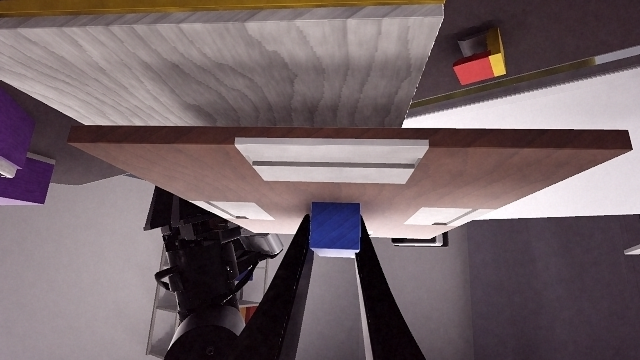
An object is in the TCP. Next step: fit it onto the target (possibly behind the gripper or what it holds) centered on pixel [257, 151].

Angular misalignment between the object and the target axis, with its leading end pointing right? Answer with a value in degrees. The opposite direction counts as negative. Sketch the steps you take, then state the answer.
Leading end at x=337, y=204
10 mm back along its center line: x=336, y=229
If it were straight, that would be at x=336, y=230
The difference has a component of 0.1 px left
At about 2.56 px/mm, that's 0.1 / 2.56 = 0.0 mm
Its tail end leans asin(0.0 / 10) = 0° that way
Answer: 0
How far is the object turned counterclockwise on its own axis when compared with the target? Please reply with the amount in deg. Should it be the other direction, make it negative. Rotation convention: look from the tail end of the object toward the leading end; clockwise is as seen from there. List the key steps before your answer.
Across its leading end, its midline runs from x=209, y=201 to x=474, y=208
Matched to the target, that would run from x=209, y=201 to x=475, y=208
So it's rolled about 1° clockwise
Answer: -1
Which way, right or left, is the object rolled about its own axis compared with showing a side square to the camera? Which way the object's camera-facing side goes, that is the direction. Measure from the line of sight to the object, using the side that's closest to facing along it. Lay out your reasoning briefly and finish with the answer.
Across its leading end, its midline runs from x=209, y=201 to x=474, y=208
Square to the camera, that would run from x=208, y=200 to x=473, y=209
So it's rolled about 2° left
Answer: Left
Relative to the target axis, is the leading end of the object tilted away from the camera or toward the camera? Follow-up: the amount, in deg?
Away, 2°
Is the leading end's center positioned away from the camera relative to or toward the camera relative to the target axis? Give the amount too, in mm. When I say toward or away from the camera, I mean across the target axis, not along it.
Away, 2.5 mm
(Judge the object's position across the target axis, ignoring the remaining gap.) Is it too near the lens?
No
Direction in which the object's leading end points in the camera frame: [0.04, -0.96, 0.28]
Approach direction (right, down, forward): [0.04, -0.97, 0.25]
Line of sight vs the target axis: 71°
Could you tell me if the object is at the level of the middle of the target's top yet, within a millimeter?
No
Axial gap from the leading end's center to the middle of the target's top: 18.9 mm
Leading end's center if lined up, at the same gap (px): x=252, y=198
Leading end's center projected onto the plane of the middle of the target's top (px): x=338, y=159
